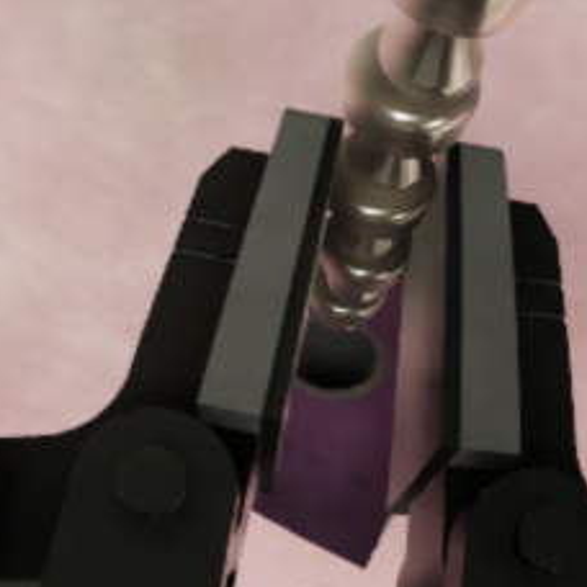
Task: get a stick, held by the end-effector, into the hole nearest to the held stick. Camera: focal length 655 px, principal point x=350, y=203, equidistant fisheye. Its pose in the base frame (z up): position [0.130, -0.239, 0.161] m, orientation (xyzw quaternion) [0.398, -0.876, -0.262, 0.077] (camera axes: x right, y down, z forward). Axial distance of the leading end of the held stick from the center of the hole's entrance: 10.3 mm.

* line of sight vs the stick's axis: 18°
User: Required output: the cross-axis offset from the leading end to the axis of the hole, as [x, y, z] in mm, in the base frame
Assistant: [0.0, 0.0, 0.2]
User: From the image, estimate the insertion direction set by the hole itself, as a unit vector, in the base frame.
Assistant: [-0.61, 0.79, 0.00]
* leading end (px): x=339, y=311
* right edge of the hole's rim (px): x=377, y=363
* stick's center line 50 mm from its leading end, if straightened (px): x=400, y=30
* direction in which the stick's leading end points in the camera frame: [-0.11, 0.44, 0.89]
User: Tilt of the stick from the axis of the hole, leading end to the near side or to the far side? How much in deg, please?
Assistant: far side, 31°
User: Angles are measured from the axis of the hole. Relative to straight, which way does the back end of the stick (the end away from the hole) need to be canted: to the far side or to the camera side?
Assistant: Far side
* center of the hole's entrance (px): x=330, y=353
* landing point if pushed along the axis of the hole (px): x=330, y=352
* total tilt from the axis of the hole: 31°
